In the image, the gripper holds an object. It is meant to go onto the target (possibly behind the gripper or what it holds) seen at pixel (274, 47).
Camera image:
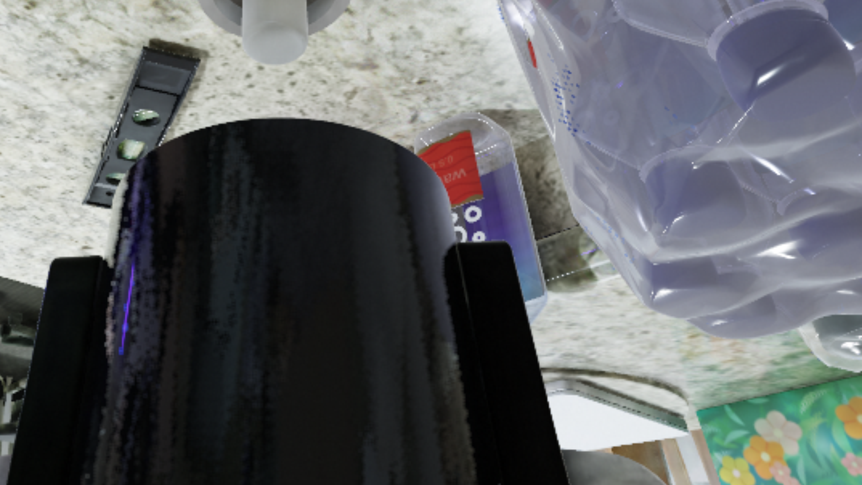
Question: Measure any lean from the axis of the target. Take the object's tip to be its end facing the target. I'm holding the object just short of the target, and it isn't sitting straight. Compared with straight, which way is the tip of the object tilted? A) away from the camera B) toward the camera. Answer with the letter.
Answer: A
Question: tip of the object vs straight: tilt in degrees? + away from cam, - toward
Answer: +6°
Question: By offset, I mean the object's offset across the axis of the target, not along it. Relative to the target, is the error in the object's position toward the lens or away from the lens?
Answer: Away from the lens
